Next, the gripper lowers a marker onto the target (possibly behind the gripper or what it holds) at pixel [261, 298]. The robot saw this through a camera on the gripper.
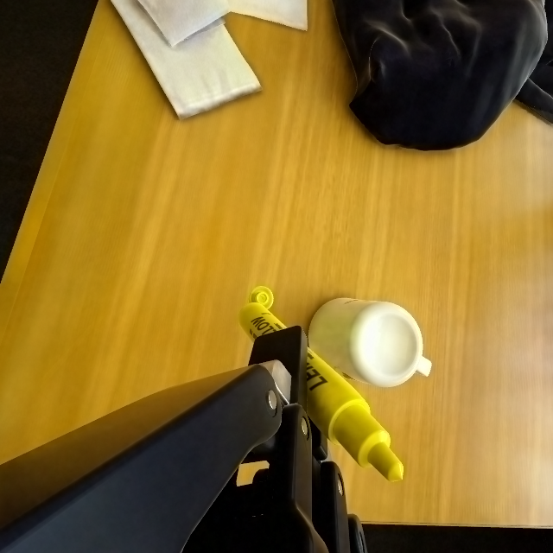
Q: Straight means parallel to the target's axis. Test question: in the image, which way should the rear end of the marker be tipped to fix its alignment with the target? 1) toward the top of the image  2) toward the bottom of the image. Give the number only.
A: 1
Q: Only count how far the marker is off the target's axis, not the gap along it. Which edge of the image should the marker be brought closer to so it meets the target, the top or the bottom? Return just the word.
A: top
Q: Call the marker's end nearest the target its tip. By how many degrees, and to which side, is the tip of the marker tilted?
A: 13° to the left
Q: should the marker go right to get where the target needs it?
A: yes
